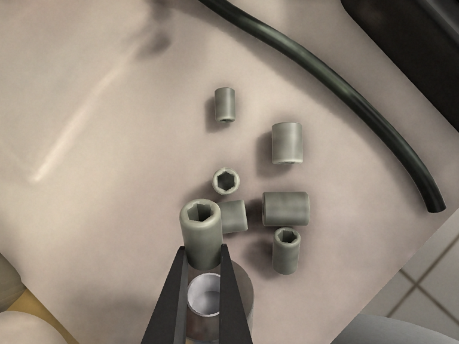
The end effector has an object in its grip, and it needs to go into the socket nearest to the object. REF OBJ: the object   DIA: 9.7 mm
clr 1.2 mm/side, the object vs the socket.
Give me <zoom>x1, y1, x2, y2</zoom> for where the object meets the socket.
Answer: <zoom>140, 150, 330, 340</zoom>
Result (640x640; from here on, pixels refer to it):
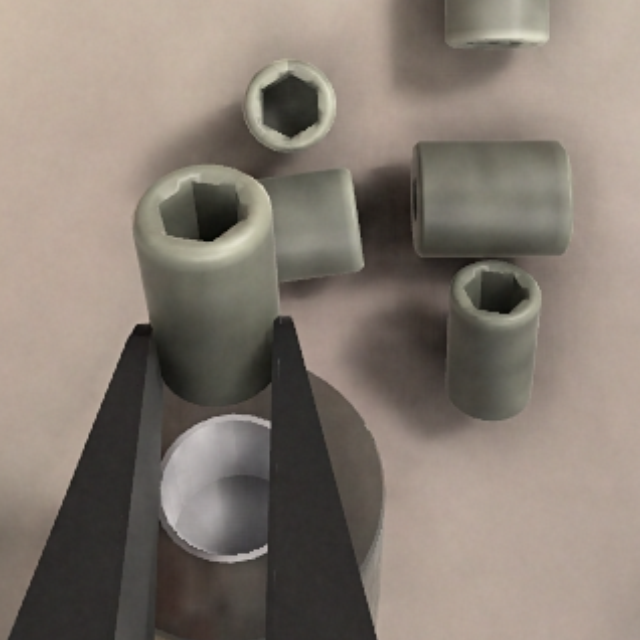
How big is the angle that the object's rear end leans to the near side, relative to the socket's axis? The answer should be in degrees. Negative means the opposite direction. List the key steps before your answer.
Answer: Leading end at (221, 359)
10 mm back along its center line: (209, 271)
If it were straight, that would be at (211, 281)
The difference has a component of 10.2 px to the far side
At about 11.07 px/mm, that's 10.2 / 11.07 = 0.9 mm
Its rear end leans asin(0.9 / 10) = 5° that way, so its leading end points to the near side
Answer: -5
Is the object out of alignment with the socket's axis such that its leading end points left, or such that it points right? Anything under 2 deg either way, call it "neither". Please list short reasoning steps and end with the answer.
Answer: Leading end at (221, 359)
10 mm back along its center line: (209, 271)
If it were straight, that would be at (211, 281)
The difference has a component of 0.7 px left
At about 13.87 px/mm, that's 0.7 / 13.87 = 0.1 mm
Its rear end leans asin(0.1 / 10) = 1° that way, so its leading end points right
Answer: neither
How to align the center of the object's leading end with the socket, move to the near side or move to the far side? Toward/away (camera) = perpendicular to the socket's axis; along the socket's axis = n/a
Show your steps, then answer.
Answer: Leading end at (221, 359), socket at (231, 484)
Gap along the axis ≈ 15.4 mm
Pushed straight in, it lands at (234, 459)
Its miss has a component of 24.7 px to the far side
Scale that way ≈ 10.73 px/mm
Offset = 24.7 / 10.73 = 2.3 mm
Answer: near side
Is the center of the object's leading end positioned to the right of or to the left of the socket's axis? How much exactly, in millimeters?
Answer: 0.5 mm right
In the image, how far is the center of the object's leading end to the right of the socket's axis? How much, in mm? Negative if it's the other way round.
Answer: 0.5
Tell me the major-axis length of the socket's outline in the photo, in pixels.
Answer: 144
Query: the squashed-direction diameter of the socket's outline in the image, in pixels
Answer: 133
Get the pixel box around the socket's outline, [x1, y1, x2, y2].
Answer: [160, 420, 303, 555]
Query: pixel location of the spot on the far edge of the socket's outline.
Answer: (223, 420)
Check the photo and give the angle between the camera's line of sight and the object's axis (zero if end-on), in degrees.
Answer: 39
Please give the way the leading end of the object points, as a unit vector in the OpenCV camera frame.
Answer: [0.04, 0.80, 0.60]
